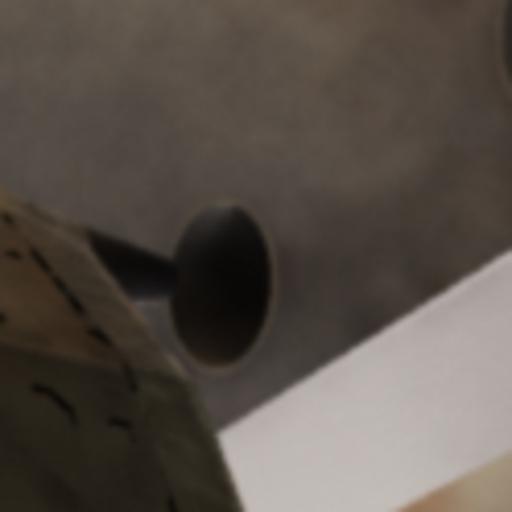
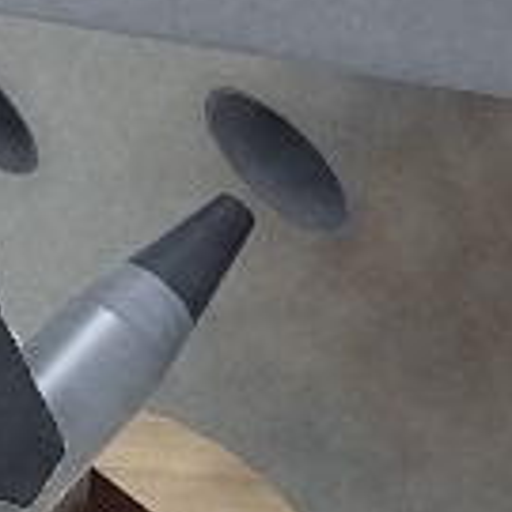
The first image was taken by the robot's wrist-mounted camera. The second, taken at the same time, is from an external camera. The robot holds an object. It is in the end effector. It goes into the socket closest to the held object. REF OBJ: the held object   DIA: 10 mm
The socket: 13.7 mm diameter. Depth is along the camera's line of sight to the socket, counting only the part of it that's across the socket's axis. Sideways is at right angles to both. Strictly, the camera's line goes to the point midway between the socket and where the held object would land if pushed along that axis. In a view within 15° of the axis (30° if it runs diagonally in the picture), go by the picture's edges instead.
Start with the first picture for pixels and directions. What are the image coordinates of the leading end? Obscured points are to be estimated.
x=165, y=279

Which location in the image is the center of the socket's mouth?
x=218, y=284

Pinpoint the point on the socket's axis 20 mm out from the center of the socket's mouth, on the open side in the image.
x=23, y=264

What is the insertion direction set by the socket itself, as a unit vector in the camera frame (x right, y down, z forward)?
[0.82, 0.19, 0.53]

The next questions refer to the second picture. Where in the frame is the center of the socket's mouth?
x=278, y=162

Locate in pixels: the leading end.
x=237, y=210

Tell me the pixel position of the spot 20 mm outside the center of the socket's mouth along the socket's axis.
x=105, y=333

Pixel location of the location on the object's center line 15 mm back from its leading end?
x=112, y=344

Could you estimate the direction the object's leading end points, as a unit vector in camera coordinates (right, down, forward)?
[0.64, -0.68, 0.35]

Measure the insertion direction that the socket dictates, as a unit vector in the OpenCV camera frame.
[0.67, -0.65, 0.36]

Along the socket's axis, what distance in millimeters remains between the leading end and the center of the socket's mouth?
5.4 mm

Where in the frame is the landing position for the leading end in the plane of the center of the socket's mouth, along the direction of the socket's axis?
x=283, y=164

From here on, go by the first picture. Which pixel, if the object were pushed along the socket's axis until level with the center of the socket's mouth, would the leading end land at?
x=214, y=284

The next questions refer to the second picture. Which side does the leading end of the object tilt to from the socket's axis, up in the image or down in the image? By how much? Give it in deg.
2° up

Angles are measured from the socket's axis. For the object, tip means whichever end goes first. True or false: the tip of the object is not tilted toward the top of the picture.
False
